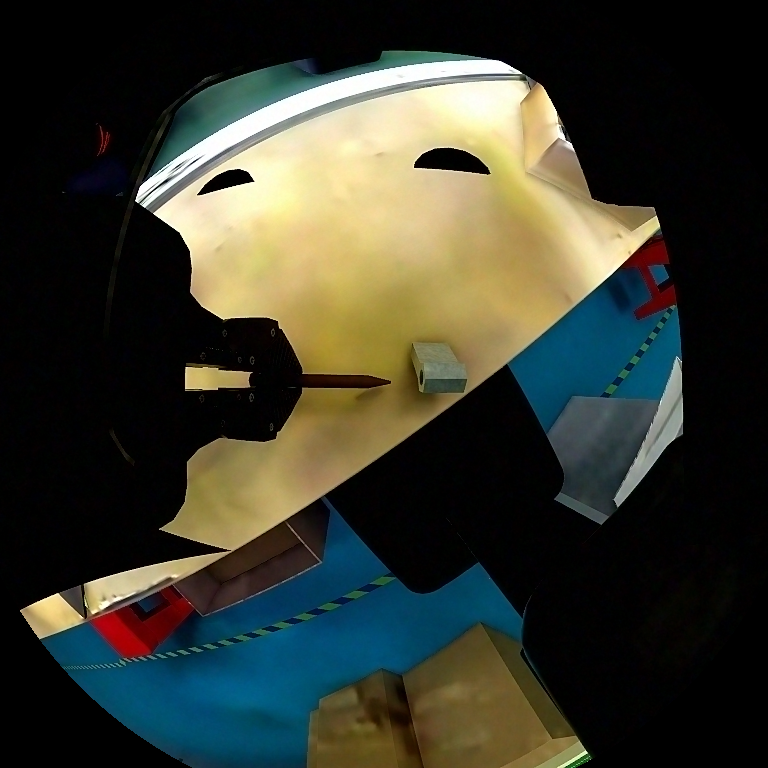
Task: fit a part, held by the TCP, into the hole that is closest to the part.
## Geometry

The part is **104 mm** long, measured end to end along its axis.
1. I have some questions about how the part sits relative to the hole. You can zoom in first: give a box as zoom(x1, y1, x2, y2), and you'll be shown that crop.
zoom(320, 340, 430, 450)
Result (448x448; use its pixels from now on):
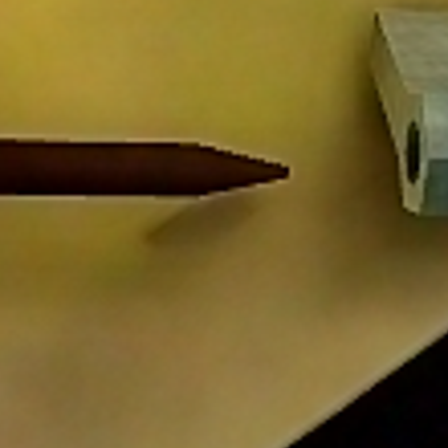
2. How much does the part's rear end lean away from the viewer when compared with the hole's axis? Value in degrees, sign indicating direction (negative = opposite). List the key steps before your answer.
If it were straight, the part would be seen about 83° from end-on
It's seen about 79° from end-on
Its rear end leans 83 - 79 = 4° toward the viewer, so its leading end points away from the viewer
=> -4
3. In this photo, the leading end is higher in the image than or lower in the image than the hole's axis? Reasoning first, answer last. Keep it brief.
Leading end at (288, 172), hole at (412, 152)
Gap along the axis ≈ 23.2 mm
Pushed straight in, it lands at (414, 172)
Its miss has a component of 19.6 px toward the bottom of the picture
Scale that way ≈ 5.47 px/mm
Offset = 19.6 / 5.47 = 3.6 mm
=> Lower
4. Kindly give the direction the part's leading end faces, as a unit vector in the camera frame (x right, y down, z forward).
[0.99, 0.02, 0.17]
